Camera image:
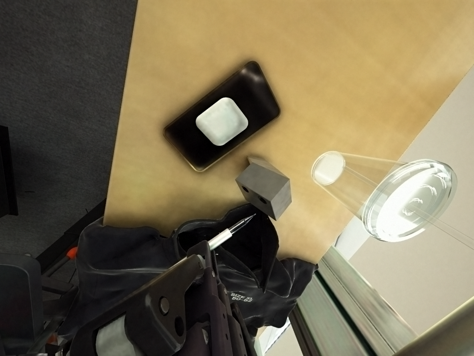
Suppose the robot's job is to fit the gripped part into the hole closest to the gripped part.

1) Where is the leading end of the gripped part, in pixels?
[255, 213]
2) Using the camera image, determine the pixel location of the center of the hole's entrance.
[262, 200]
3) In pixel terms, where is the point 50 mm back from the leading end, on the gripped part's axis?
[217, 240]
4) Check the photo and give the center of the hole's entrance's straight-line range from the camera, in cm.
17.0 cm
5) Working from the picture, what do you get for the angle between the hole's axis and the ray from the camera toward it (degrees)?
72.8°
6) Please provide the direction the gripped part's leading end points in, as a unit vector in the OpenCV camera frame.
[0.83, -0.51, 0.23]
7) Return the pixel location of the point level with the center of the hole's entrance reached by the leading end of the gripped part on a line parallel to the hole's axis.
[264, 203]
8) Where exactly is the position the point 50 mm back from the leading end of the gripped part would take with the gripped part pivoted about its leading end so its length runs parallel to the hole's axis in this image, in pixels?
[224, 250]
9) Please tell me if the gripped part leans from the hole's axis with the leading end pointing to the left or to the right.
right
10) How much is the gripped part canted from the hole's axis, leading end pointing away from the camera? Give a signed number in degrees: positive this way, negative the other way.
+0.6
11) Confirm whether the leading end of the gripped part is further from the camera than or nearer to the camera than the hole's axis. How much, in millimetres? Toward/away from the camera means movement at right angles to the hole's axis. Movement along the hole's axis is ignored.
Unclear from this view: probably between 2.0 mm nearer and 15.0 mm further. I'd look again from closer, or from another side.
